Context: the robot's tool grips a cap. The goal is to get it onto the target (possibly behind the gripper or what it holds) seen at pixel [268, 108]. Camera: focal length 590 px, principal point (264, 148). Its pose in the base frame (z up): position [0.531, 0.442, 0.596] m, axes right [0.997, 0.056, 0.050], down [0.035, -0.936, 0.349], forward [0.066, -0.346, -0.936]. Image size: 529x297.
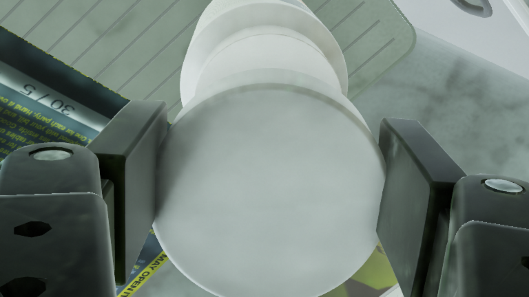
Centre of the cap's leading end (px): (268, 174)
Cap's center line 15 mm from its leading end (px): (268, 202)
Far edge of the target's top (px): (280, 177)
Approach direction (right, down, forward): [-0.05, -0.35, 0.94]
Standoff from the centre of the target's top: 36.0 mm
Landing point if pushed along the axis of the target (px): (261, 123)
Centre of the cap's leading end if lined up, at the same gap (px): (278, 156)
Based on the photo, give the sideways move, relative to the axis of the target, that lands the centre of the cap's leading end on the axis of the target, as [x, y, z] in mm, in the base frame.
[1.8, 4.2, 0.0]
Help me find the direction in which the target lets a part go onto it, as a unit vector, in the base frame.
[0.00, 0.00, -1.00]
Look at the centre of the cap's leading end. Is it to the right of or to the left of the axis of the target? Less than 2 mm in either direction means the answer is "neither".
Left
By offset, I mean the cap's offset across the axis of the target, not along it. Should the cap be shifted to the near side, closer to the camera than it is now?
Yes
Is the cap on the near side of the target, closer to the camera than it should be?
No
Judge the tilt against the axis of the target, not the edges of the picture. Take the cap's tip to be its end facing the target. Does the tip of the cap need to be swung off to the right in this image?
No.
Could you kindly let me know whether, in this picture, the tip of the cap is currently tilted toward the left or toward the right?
The tip is tilted toward the right.
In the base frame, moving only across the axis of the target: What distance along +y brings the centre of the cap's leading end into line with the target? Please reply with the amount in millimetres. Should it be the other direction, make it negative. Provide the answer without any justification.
+4.2
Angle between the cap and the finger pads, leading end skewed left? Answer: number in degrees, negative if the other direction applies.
0
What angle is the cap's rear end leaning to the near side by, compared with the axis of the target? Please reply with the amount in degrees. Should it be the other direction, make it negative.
+2
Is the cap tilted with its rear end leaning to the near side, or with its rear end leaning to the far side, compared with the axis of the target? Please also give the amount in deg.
Near side, 2°
